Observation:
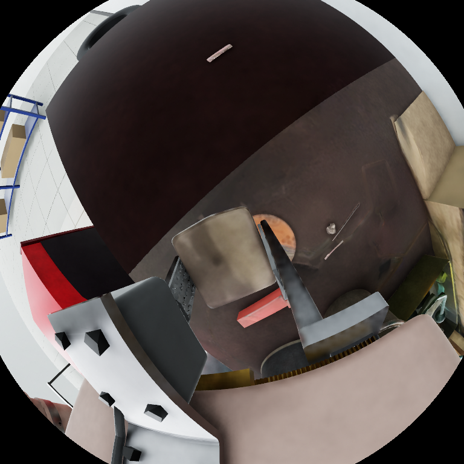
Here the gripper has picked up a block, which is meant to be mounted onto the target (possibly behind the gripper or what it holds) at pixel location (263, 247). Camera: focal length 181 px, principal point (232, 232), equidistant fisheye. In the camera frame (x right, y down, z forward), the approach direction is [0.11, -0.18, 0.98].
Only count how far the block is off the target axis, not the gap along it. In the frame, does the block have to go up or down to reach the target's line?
It has to go down in the frame.

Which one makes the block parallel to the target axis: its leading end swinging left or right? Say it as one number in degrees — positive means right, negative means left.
+0.3
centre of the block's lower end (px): (225, 255)
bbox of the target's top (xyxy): [230, 214, 295, 277]
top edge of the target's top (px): (264, 213)
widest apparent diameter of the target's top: 65 px
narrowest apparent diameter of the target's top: 63 px
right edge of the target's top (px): (295, 247)
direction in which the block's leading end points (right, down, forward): [0.11, -0.18, 0.98]
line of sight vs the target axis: 15.3°

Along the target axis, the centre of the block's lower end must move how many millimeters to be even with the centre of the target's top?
Hard to tell from this far: probably 112 to 138 mm. A closer look would help.
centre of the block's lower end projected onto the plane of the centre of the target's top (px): (238, 229)
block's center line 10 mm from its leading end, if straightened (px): (223, 260)
